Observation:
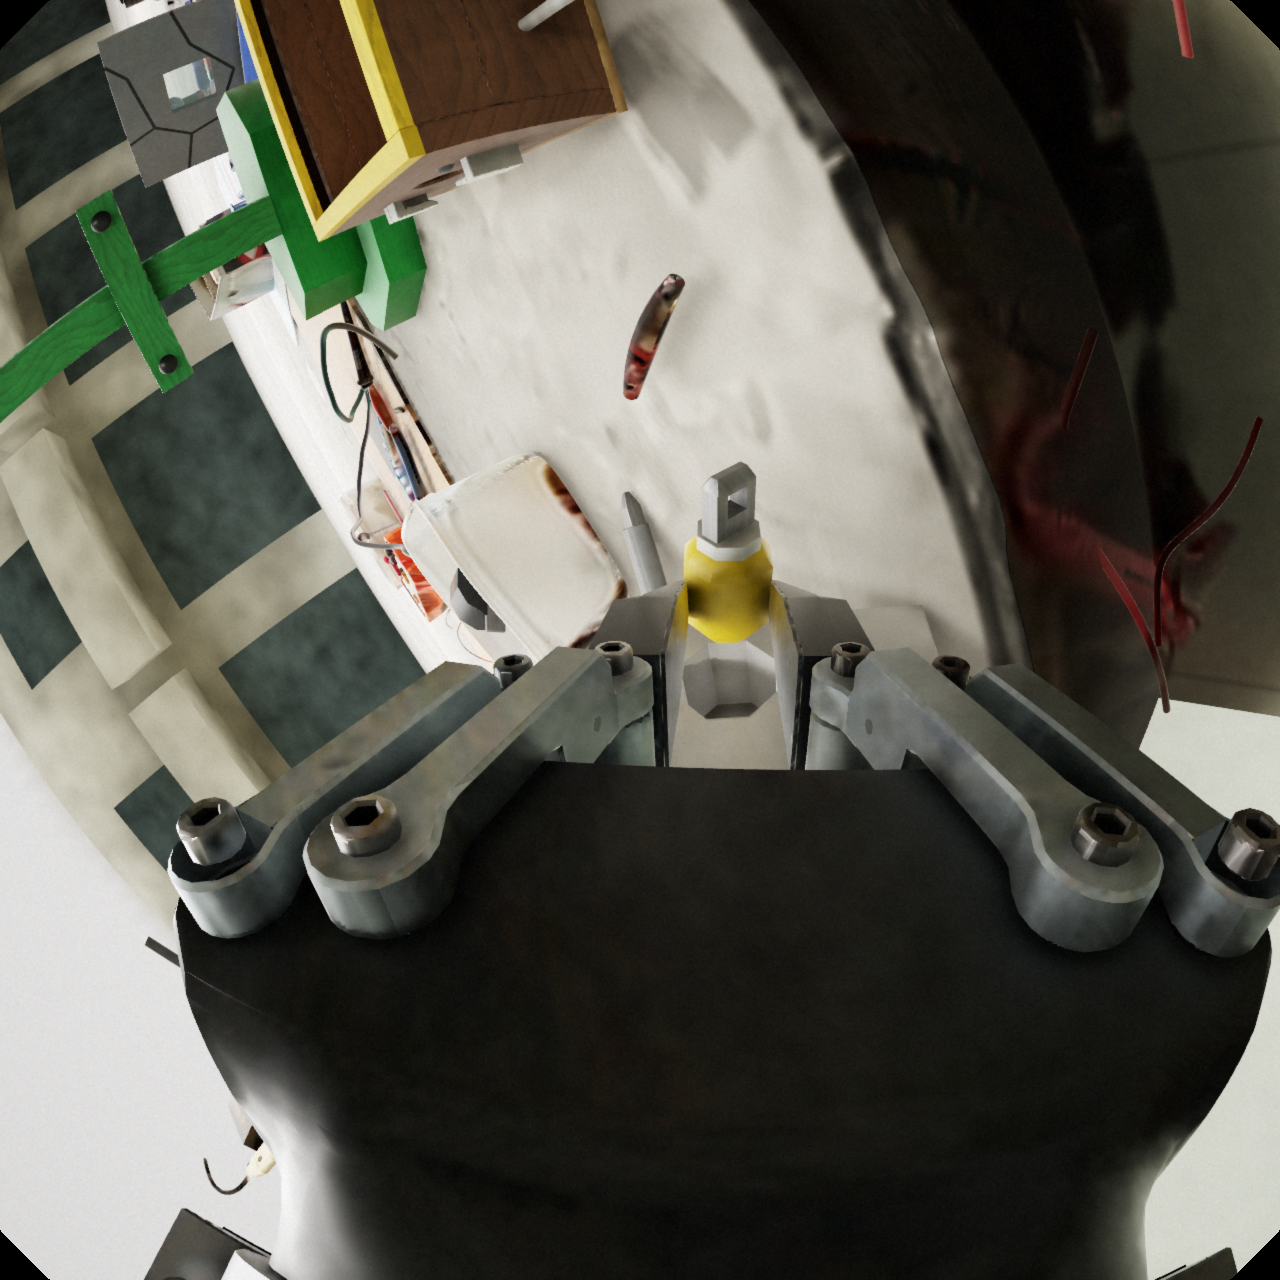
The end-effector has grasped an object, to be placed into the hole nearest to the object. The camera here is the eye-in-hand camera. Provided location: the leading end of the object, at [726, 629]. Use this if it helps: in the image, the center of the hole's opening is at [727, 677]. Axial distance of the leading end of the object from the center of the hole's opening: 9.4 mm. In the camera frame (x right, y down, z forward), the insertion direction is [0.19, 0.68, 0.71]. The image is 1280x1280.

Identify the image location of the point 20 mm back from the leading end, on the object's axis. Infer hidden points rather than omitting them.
[727, 568]
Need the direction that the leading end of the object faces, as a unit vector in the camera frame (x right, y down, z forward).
[0.08, 0.69, 0.72]
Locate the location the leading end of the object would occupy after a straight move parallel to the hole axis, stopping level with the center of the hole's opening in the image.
[729, 654]
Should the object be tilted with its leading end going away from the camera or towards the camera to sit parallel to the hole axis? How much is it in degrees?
0°
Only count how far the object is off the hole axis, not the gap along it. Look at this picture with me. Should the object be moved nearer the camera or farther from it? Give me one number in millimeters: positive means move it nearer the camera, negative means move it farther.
+8.0 mm
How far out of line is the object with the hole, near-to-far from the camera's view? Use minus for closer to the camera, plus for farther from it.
+8.0 mm
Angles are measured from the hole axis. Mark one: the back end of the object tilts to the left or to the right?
right
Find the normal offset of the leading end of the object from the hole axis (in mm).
8.1
